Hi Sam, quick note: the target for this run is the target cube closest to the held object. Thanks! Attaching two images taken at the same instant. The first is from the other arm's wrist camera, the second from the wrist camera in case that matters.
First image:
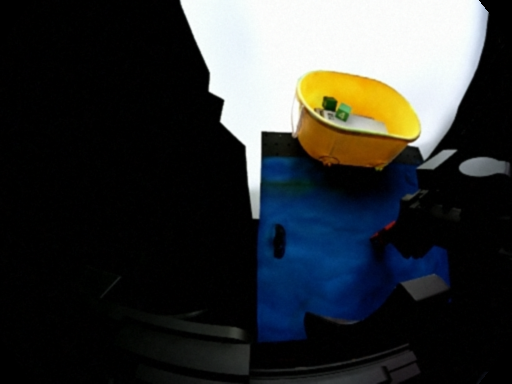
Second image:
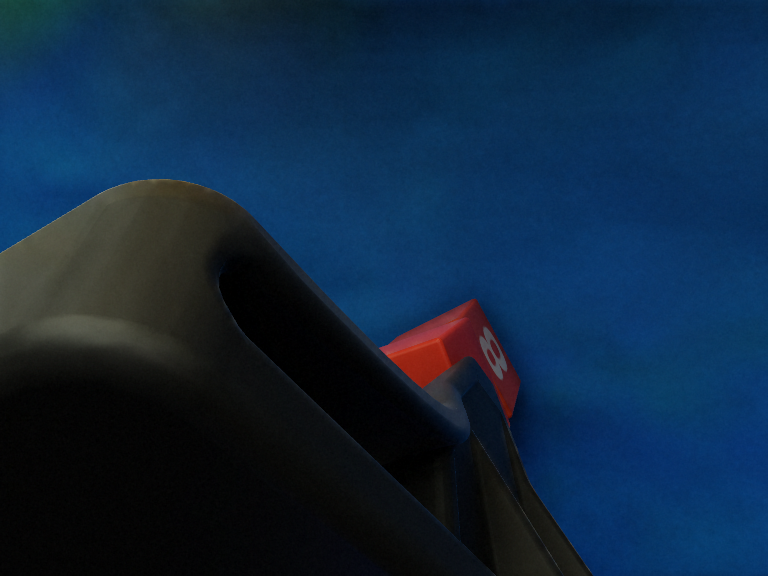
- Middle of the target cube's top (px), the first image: [384, 237]
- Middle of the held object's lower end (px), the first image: [386, 235]
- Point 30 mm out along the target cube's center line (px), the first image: [393, 233]
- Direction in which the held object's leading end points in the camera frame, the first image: [0.05, 0.49, 0.87]
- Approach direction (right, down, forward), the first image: [0.00, 0.44, 0.90]
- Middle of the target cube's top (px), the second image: [437, 390]
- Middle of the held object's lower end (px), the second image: [437, 387]
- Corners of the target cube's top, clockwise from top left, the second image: [364, 363], [459, 317], [514, 418], [416, 458]
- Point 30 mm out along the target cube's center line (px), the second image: [408, 434]
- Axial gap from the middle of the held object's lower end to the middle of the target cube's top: 5 mm
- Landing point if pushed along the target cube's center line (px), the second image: [440, 382]
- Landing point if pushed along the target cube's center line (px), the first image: [384, 236]

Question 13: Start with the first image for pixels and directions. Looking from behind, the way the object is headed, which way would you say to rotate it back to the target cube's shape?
Counterclockwise.

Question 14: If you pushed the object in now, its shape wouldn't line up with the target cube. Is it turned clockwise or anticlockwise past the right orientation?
It's turned clockwise past it.

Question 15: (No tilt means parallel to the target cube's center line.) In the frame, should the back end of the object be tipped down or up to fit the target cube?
down

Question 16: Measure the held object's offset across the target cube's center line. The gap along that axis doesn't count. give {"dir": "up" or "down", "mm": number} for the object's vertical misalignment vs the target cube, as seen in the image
{"dir": "up", "mm": 2}

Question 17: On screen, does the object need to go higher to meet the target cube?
No

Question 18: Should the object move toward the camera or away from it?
toward

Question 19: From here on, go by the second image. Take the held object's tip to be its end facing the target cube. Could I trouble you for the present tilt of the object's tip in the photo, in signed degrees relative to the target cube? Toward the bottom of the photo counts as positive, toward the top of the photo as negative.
+4°

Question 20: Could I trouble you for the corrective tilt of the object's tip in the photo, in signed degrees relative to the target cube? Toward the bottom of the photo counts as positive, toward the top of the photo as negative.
-4°
